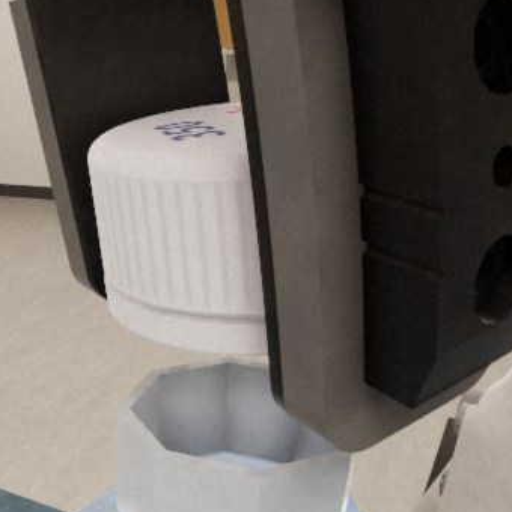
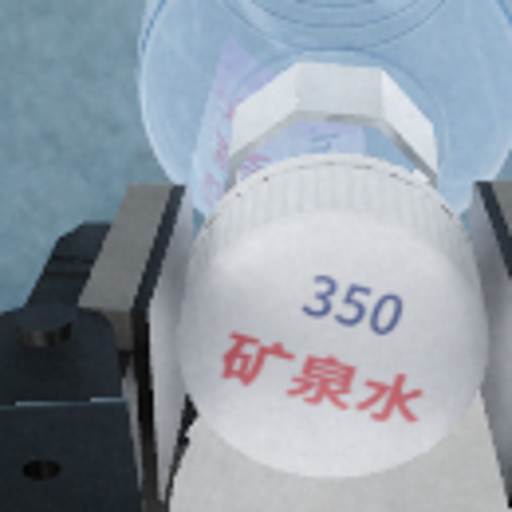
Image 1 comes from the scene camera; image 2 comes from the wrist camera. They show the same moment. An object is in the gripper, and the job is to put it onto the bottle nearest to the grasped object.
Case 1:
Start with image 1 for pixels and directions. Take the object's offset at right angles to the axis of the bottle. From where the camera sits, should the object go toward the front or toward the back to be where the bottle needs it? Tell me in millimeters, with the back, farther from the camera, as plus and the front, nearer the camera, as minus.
-1.8 mm
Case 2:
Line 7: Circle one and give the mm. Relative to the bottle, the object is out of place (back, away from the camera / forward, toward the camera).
Back, away from the camera, 1.8 mm
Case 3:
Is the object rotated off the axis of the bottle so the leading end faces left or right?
Right
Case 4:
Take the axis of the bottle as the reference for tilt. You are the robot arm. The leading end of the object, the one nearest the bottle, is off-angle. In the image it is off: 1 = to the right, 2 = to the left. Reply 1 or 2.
1
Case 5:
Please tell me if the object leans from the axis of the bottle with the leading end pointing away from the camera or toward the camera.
Away
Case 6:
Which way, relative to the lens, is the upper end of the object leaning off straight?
Toward the lens
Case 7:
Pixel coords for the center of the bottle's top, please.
(242, 408)
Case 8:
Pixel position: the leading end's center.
(266, 284)
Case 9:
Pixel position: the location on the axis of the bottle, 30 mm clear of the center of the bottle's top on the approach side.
(258, 128)
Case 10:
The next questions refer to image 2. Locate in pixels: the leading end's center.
(332, 284)
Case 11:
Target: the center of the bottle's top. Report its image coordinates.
(329, 204)
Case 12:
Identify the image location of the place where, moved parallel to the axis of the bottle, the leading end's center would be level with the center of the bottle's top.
(333, 220)
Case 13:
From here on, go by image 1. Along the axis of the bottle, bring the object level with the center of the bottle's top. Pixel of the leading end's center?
(257, 402)
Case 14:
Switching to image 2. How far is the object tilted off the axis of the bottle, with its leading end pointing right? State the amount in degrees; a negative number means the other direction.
-1
